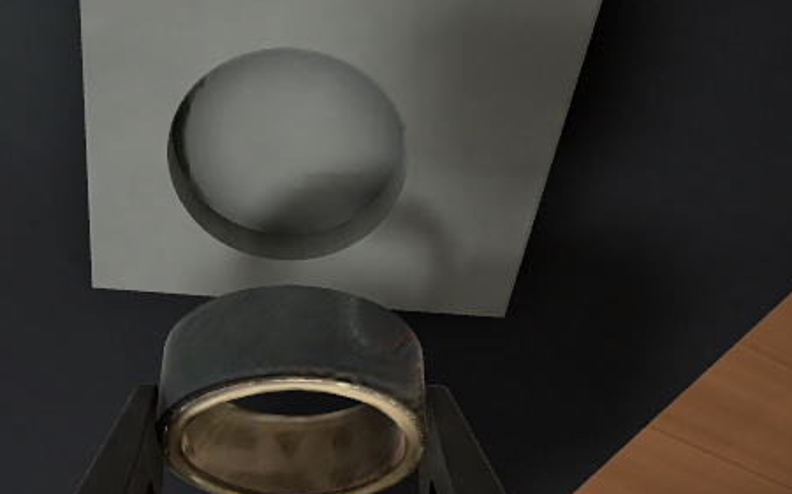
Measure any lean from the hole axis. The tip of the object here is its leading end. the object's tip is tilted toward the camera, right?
yes
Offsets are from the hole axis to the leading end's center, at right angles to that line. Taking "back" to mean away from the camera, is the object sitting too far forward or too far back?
too far back
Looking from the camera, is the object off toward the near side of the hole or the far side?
Far side
